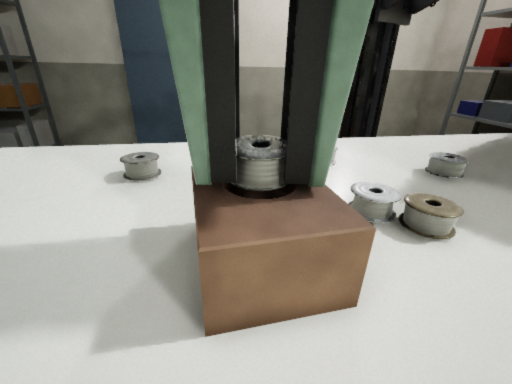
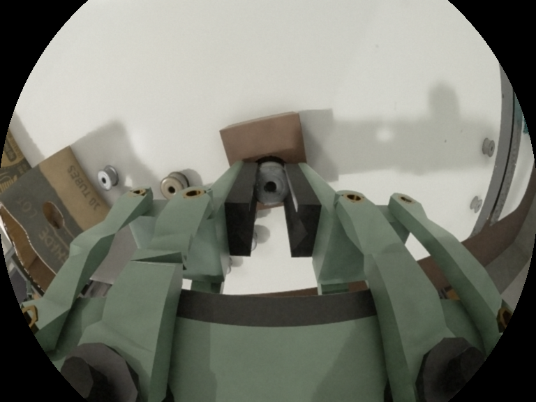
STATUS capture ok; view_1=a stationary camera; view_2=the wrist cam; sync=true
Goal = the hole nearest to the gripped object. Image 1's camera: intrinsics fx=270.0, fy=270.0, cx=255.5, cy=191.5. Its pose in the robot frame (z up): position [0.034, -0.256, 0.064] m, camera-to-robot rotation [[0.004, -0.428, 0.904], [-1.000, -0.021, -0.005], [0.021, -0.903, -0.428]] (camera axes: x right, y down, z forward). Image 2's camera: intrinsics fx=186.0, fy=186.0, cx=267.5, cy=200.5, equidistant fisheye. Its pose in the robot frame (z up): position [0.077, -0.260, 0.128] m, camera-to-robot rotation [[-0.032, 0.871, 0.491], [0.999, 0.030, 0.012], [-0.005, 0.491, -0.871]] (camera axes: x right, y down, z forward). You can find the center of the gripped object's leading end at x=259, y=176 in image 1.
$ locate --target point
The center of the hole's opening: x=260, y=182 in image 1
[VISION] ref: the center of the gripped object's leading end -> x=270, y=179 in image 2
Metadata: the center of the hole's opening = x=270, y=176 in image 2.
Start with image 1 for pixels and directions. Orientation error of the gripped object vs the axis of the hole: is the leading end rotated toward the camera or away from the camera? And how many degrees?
away, 5°
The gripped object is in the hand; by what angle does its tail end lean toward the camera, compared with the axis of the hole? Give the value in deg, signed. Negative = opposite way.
5
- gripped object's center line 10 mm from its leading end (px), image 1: x=260, y=149
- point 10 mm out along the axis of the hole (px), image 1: x=260, y=154
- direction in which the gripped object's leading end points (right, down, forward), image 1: [-0.02, 0.87, 0.50]
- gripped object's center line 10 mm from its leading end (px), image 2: x=270, y=185
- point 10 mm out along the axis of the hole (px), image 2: x=270, y=183
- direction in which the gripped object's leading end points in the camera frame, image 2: [0.00, -0.42, 0.91]
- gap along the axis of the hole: 1.4 mm
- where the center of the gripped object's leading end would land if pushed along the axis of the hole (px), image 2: x=270, y=178
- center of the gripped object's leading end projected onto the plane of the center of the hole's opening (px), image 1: x=259, y=180
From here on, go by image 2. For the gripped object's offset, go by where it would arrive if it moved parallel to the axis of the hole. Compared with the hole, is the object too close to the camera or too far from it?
Too far
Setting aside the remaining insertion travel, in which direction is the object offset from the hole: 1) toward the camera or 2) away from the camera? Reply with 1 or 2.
2
